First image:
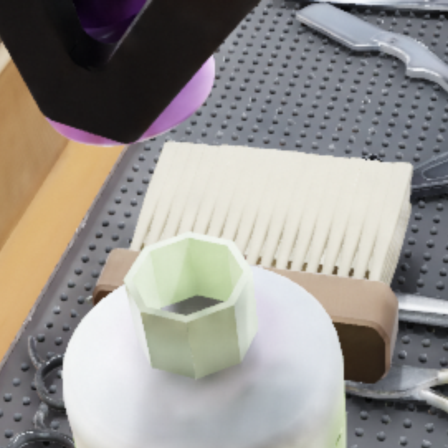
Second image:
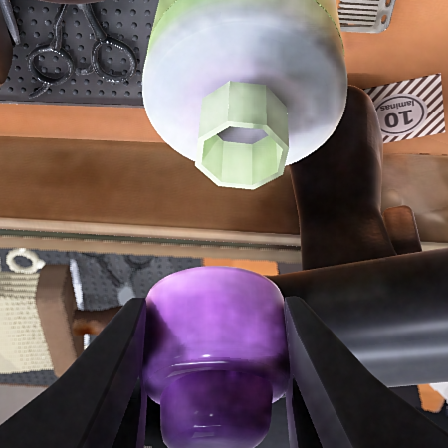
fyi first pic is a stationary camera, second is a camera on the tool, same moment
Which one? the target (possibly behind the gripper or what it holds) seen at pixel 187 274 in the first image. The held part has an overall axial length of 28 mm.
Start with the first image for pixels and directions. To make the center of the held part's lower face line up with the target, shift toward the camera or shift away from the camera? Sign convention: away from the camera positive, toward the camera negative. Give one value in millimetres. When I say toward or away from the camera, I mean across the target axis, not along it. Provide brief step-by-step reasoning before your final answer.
The first image: leading end at (129, 90), target at (187, 274)
The second image: leading end at (214, 300), target at (241, 157)
Let g be the gap along the axis, d the offset away from the first image's camera, and s the offset to the right in the first image
s ≈ -4.5 mm
In the first image it looks 29.6 mm out along the axis: 0.73 g + 0.69 d + 0.01 s = 29.6
In the second image it looks -4.2 mm across the axis (right is positive): -0.91 d - 0.42 s = -4.2
Solving: g = 34.3 mm, d = 6.7 mm
So: -6.7
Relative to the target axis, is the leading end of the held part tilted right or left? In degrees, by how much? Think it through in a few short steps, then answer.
Leading end at (129, 90)
10 mm back along its center line: (113, 37)
If it were straight, that would be at (120, 34)
The difference has a component of 6.7 px left
At about 6.71 px/mm, that's 6.7 / 6.71 = 1.0 mm
Its back end leans asin(1.0 / 10) = 6° that way, so its leading end points right
So: right, 6°
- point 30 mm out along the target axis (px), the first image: (166, 134)
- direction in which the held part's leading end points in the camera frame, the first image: [0.20, 0.66, 0.73]
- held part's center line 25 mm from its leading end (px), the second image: (217, 430)
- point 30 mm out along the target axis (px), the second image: (236, 262)
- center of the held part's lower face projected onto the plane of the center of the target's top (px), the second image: (222, 177)
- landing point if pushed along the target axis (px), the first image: (157, 252)
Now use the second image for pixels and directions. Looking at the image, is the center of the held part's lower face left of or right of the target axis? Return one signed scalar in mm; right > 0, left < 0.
-4.1
